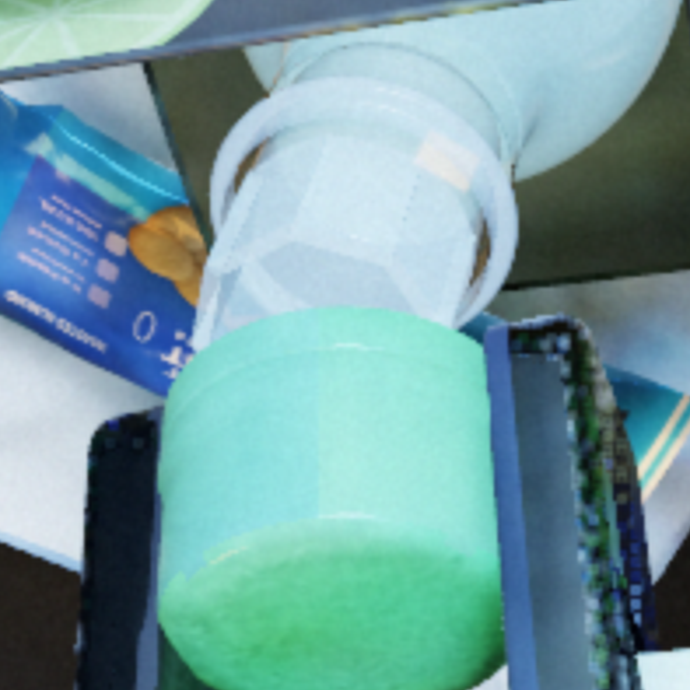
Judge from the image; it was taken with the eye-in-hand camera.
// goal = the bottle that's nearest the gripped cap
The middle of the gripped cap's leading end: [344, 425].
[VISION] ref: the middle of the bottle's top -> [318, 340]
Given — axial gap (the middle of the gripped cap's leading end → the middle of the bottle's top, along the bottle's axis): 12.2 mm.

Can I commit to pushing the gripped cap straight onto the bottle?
Not yet. Swing the gripped cap's rear end 14 deg left and 10 deg towards the camera, pivoting on its leading end. Move the gripped cap 3.8 mm left and 2.8 mm away from the camera. Then slide it straight on.
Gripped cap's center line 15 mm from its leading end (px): [344, 601]
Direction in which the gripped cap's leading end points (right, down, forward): [-0.01, -0.80, 0.60]
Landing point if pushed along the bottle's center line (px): [375, 328]
